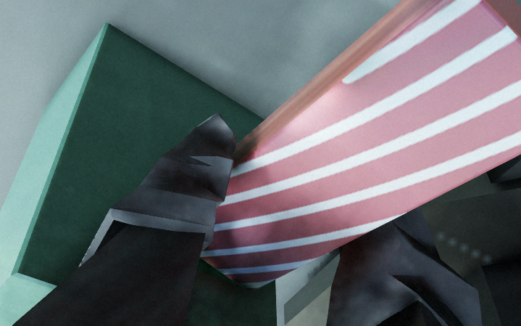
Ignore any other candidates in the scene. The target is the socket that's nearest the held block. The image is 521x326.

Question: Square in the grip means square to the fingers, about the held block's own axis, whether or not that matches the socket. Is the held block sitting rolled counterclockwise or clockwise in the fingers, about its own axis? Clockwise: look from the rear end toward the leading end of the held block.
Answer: Clockwise
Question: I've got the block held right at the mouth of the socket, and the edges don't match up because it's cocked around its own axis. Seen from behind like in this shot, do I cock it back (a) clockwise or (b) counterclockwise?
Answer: b
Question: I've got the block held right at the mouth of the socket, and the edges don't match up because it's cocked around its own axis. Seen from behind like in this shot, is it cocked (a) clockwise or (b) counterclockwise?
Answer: a
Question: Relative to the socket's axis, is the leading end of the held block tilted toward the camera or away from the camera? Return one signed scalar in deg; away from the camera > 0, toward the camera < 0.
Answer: 8
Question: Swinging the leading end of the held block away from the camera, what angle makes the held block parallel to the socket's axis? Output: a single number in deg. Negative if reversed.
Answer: -8
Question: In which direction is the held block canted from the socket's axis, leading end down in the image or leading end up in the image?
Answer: Up
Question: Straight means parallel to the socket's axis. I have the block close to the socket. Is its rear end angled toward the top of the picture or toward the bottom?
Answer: Bottom
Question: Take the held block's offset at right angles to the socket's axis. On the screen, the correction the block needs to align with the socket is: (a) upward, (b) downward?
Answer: (a) upward
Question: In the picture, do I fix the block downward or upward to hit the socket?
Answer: Fix it upward in the picture.
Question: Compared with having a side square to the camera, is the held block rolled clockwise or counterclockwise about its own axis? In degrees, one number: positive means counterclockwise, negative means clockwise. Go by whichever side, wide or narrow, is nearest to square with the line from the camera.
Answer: 26
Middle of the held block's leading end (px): (214, 242)
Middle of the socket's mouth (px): (201, 238)
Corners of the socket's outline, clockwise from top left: (149, 184), (252, 233), (252, 292), (138, 245)
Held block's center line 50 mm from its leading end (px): (379, 131)
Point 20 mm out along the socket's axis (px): (257, 195)
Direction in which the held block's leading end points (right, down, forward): [-0.59, 0.47, 0.66]
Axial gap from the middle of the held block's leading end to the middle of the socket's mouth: 2.8 mm
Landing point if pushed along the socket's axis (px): (207, 248)
